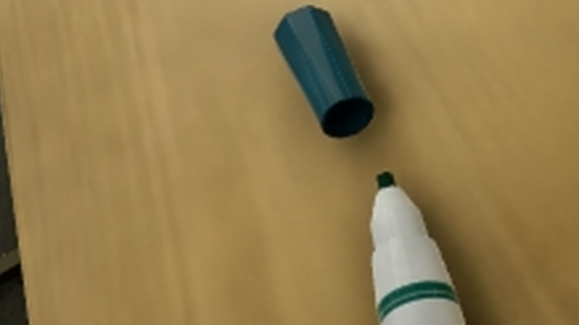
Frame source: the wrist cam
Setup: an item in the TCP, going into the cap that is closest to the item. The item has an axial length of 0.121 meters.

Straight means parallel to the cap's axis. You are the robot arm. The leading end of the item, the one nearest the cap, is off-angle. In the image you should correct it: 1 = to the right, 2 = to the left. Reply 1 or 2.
2
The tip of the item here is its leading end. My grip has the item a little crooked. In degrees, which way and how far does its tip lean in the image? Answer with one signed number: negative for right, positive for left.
-10°
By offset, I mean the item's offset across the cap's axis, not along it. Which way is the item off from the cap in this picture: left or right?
right
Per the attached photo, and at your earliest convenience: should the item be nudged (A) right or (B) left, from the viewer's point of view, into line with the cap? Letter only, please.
B
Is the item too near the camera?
No
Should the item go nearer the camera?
Yes
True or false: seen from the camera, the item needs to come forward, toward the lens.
True
